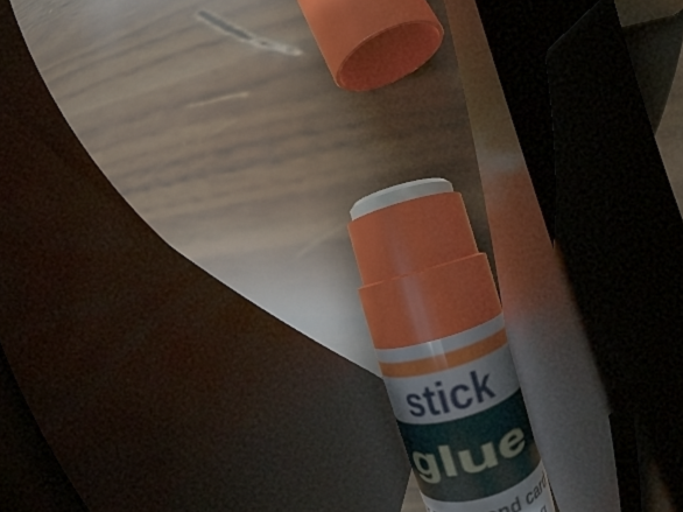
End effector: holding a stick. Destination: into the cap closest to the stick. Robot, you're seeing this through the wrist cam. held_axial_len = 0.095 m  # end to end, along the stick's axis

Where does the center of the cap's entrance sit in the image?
(390, 58)

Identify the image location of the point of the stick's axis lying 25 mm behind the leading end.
(434, 316)

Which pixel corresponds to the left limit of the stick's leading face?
(350, 209)

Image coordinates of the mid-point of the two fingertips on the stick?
(458, 398)

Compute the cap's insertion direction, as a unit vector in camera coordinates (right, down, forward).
[-0.44, -0.89, 0.15]

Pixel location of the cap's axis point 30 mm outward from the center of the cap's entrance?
(455, 180)

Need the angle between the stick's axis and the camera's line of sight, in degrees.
80

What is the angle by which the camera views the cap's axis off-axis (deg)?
64

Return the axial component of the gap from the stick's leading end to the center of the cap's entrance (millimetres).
27.6

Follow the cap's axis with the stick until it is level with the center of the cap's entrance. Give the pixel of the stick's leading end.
(344, 80)

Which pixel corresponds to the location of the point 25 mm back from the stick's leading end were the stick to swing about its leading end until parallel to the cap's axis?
(455, 307)

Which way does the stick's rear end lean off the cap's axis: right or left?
left

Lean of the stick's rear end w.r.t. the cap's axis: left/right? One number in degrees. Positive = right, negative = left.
-10

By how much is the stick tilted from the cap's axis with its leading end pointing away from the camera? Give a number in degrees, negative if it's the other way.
1
